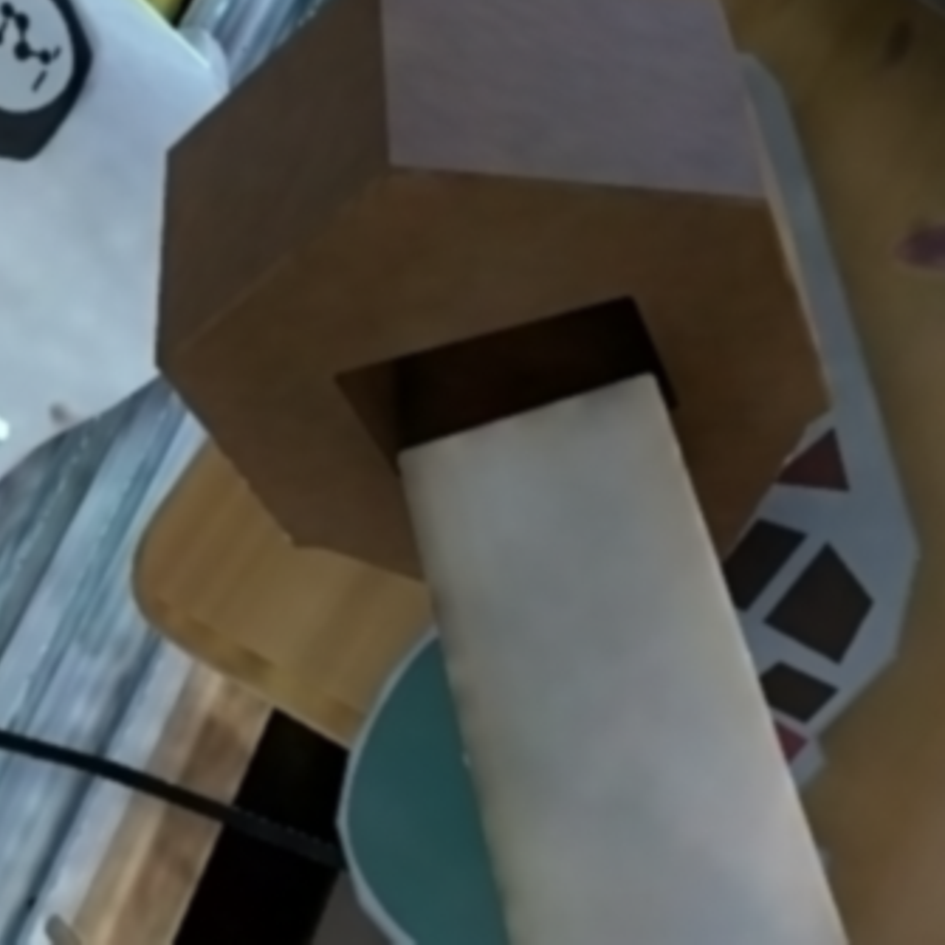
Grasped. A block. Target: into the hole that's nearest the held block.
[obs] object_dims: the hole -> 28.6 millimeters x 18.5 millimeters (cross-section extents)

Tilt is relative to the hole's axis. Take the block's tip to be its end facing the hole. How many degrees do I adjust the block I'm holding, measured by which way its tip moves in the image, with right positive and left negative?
8°

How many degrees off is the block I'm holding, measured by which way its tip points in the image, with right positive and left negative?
-8°

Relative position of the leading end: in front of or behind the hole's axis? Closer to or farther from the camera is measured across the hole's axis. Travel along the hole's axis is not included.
Behind

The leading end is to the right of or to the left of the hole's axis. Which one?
Right

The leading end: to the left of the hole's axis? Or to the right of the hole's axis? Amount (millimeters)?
Right, 2 mm

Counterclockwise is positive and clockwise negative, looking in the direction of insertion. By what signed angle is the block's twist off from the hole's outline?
-6°

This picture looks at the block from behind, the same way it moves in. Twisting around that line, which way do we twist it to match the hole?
Counterclockwise.

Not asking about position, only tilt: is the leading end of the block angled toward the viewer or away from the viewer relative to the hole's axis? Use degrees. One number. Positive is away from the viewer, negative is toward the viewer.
-5

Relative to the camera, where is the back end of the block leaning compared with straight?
Away from the camera

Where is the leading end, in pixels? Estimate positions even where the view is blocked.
(537, 445)

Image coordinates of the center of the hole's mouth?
(510, 391)

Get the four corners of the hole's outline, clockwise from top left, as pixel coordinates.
(330, 375), (632, 294), (681, 407), (400, 480)

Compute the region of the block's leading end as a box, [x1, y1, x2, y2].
[394, 368, 670, 518]

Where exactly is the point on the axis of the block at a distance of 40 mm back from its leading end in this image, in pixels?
(660, 873)

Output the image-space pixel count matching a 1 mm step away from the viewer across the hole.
6.4

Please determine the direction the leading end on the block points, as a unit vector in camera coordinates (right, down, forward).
[-0.26, -0.75, 0.61]

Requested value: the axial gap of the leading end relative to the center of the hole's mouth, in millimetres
5 mm

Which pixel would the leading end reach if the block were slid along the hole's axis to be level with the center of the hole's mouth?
(532, 402)

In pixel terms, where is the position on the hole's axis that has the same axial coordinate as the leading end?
(515, 435)

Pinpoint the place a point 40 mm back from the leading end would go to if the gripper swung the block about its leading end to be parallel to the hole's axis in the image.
(585, 871)
